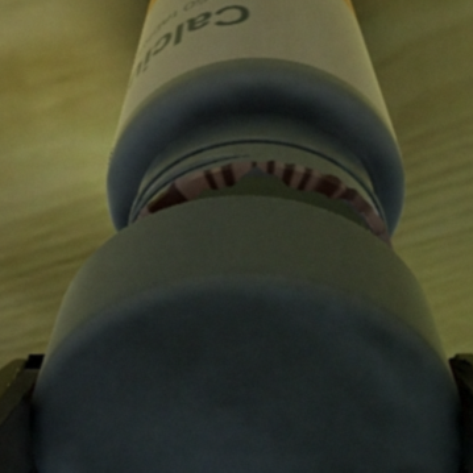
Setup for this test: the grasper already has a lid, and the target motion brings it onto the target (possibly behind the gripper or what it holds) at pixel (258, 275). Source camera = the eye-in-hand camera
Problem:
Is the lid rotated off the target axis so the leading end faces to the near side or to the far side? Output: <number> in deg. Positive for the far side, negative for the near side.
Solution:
7

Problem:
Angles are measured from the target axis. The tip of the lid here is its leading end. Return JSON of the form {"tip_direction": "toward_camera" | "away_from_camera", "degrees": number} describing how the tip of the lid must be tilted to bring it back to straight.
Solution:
{"tip_direction": "toward_camera", "degrees": 7}

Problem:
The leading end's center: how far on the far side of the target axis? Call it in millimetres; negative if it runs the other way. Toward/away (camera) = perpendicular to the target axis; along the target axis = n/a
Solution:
1.7

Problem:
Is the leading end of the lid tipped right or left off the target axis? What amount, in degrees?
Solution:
0 deg

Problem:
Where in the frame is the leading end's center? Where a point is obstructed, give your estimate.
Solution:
(244, 357)

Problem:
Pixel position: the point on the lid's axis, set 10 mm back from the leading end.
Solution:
(244, 415)

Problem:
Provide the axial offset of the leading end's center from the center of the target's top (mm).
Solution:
13.8

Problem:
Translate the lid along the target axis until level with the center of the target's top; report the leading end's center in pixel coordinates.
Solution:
(243, 284)

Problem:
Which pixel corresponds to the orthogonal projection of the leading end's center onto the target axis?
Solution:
(260, 348)
